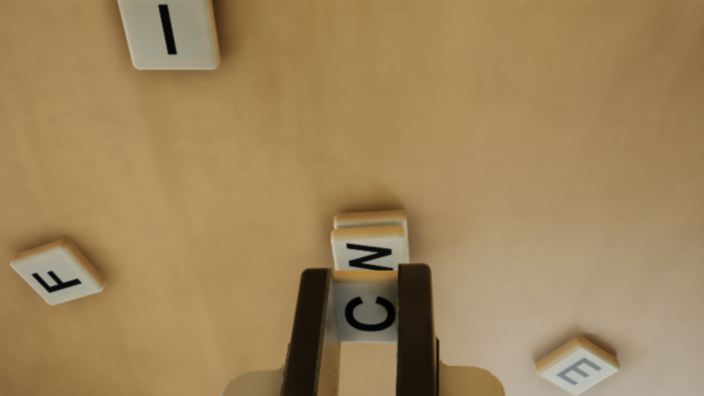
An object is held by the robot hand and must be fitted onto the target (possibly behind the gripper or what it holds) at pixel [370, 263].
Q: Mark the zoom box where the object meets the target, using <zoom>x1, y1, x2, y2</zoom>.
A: <zoom>250, 160, 450, 360</zoom>
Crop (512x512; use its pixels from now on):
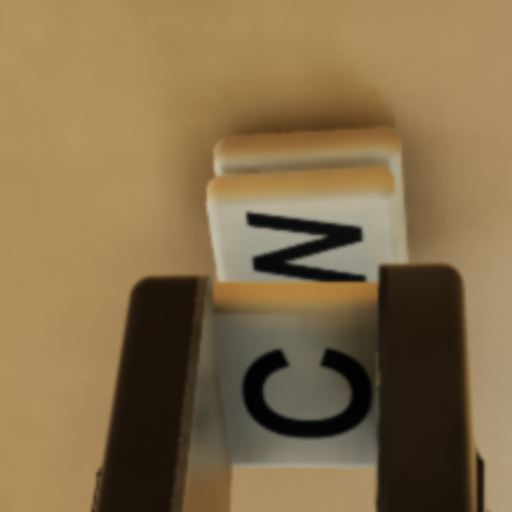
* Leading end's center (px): (308, 362)
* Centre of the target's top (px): (306, 263)
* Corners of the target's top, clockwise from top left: (203, 199), (395, 189), (404, 324), (224, 332)
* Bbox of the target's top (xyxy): [203, 189, 404, 332]
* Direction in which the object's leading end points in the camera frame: [0.07, -0.47, 0.88]
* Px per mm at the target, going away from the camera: 7.1
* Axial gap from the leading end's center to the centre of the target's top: 17.5 mm
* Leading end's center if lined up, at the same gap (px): (305, 395)
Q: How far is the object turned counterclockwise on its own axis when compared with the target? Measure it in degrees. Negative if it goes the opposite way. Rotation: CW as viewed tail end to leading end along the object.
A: -2
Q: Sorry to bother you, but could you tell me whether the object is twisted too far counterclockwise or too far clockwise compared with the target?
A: Clockwise
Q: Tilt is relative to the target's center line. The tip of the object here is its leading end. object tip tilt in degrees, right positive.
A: 2
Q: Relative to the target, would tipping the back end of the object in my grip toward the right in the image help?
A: Yes
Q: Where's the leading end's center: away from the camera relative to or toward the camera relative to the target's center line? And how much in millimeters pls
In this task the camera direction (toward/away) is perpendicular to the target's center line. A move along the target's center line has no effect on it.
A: 4.6 mm toward
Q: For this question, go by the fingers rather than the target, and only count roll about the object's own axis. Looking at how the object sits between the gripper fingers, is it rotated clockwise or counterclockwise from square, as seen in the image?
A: Clockwise
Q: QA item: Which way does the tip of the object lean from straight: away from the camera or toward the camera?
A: The tip leans 11° away from the camera.
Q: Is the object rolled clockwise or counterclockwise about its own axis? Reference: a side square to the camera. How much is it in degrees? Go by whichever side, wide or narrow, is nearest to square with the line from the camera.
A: 5° counterclockwise
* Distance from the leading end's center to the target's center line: 4.6 mm
